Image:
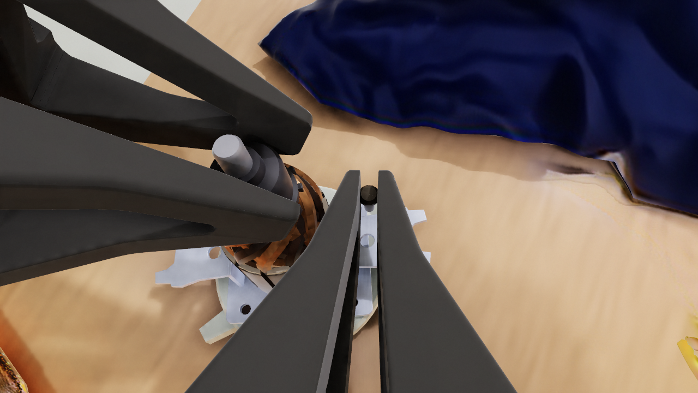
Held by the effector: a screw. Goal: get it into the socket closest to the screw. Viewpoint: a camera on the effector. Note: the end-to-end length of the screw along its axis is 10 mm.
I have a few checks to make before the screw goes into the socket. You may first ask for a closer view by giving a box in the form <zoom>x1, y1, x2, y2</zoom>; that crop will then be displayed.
<zoom>310, 160, 410, 260</zoom>
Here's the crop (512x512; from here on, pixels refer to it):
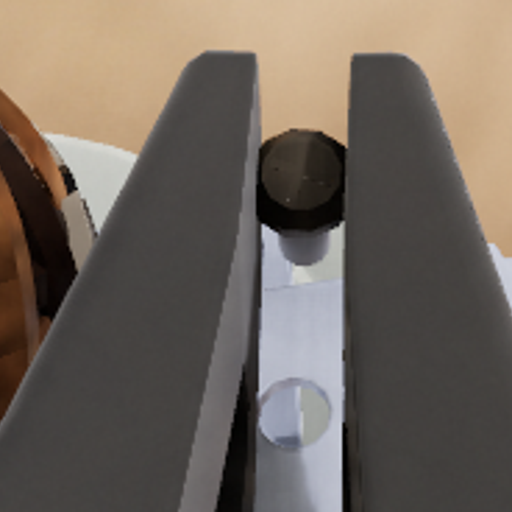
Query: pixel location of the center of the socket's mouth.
(293, 412)
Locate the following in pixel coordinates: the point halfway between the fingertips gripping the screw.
(305, 130)
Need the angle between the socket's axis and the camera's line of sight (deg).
21
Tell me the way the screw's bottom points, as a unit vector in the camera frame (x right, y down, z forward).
[0.06, 0.38, 0.92]
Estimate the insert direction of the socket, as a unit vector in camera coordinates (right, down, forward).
[0.11, 0.43, 0.89]
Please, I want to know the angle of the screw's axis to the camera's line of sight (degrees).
21
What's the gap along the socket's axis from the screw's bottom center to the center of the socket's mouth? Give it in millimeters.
13 mm
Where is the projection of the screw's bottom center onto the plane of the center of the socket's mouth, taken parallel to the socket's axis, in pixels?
(321, 337)
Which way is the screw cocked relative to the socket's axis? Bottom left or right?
Left
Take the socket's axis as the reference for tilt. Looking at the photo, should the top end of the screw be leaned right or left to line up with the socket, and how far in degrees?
Left, 3°
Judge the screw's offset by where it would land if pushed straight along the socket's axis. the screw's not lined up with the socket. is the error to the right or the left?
to the right
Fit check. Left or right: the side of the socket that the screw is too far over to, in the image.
Right
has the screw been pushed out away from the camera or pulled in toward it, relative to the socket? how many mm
pushed out away from the camera, 4 mm
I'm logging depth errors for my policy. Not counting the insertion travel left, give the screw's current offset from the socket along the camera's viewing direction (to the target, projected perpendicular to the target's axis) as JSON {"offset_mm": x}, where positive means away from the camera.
{"offset_mm": 4}
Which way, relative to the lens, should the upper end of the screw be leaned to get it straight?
Away from the lens
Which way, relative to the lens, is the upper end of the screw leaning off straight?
Toward the lens
